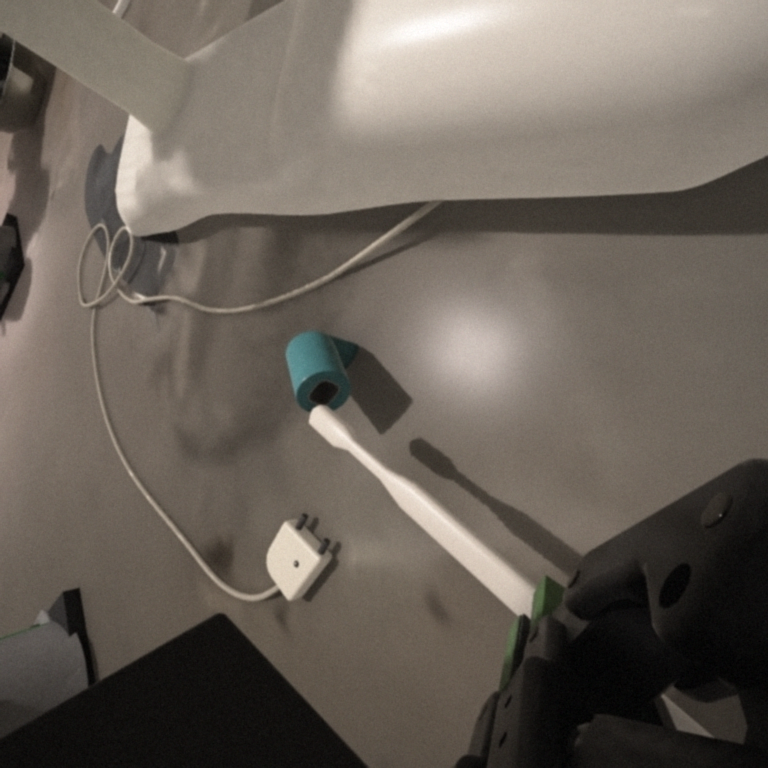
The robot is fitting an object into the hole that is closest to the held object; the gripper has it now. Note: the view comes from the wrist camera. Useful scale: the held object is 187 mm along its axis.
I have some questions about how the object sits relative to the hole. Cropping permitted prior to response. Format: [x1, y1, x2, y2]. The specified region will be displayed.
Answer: [250, 380, 360, 490]
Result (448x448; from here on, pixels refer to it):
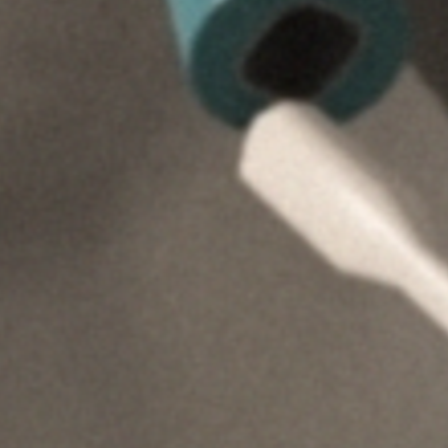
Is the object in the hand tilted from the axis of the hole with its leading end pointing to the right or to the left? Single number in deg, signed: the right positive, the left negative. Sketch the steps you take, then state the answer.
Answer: Leading end at [262, 128]
30 mm back along its center line: [407, 257]
If it were straight, that would be at [310, 302]
The difference has a component of 106.0 px to the right
At about 8.77 px/mm, that's 106.0 / 8.77 = 12.1 mm
Its rear end leans asin(12.1 / 30) = 24° that way, so its leading end points to the left
Final answer: -24
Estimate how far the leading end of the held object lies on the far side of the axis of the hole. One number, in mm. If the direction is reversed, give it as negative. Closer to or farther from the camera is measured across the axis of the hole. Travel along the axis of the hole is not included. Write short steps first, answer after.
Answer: Leading end at [262, 128], hole at [301, 54]
Gap along the axis ≈ 15.4 mm
Pushed straight in, it lands at [242, 52]
Its miss has a component of 18.1 px nearer to the camera
Scale that way ≈ 5.61 px/mm
Offset = 18.1 / 5.61 = 3.2 mm
Final answer: -3.2
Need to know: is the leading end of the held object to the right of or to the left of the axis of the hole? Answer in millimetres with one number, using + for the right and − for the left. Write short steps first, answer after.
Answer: Leading end at [262, 128], hole at [301, 54]
Gap along the axis ≈ 15.4 mm
Pushed straight in, it lands at [242, 52]
Its miss has a component of 56.7 px to the left
Scale that way ≈ 7.51 px/mm
Offset = 56.7 / 7.51 = 7.5 mm
Final answer: -7.5
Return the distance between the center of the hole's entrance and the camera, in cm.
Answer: 22.9 cm
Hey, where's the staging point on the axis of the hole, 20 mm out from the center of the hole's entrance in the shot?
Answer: [332, 152]
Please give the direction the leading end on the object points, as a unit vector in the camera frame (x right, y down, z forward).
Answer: [-0.66, -0.46, 0.59]
